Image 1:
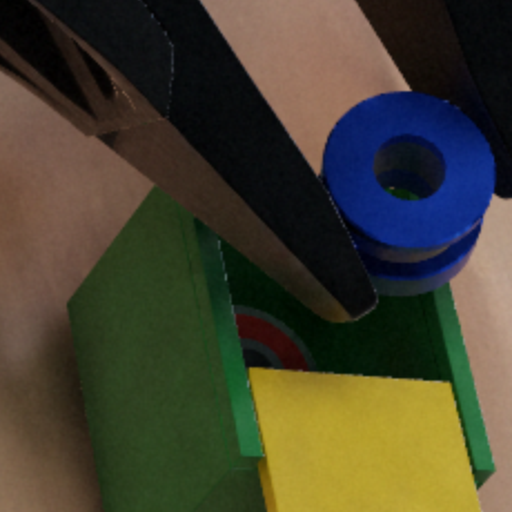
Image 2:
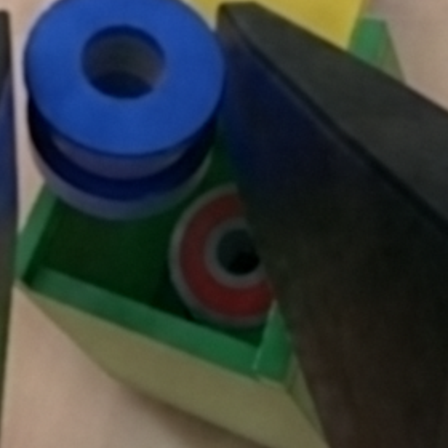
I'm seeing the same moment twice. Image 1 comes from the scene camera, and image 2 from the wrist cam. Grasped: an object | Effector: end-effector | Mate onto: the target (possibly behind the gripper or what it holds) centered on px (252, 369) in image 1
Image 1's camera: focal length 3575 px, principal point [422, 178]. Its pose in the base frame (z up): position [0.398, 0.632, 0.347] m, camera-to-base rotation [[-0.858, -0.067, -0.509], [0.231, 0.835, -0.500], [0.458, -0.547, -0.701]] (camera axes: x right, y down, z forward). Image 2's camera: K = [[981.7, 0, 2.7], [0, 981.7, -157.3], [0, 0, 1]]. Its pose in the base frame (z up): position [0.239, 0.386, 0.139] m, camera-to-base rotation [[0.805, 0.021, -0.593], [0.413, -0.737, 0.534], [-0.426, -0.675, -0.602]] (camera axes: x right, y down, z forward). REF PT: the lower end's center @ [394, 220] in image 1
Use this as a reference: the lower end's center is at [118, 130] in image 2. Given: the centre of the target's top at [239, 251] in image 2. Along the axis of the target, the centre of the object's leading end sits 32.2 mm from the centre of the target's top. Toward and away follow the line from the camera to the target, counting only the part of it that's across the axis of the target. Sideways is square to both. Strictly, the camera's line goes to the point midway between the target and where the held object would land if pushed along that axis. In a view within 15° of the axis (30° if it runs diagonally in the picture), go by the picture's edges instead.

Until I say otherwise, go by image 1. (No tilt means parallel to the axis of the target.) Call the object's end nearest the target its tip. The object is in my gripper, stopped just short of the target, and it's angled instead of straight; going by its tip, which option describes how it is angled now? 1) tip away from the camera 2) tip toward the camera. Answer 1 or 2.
1
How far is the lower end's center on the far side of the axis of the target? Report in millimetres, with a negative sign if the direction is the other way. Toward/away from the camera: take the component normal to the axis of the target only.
3.8
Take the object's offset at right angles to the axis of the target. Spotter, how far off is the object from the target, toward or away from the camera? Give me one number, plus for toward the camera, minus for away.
-3.8 mm
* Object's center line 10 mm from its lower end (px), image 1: [405, 182]
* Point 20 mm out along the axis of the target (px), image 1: [324, 284]
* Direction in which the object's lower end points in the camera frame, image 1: [-0.13, 0.44, 0.89]
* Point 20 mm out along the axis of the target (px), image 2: [189, 177]
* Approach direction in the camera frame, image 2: [0.43, 0.68, 0.60]
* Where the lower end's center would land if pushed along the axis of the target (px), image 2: [207, 255]
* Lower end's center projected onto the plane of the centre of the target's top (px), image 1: [277, 359]
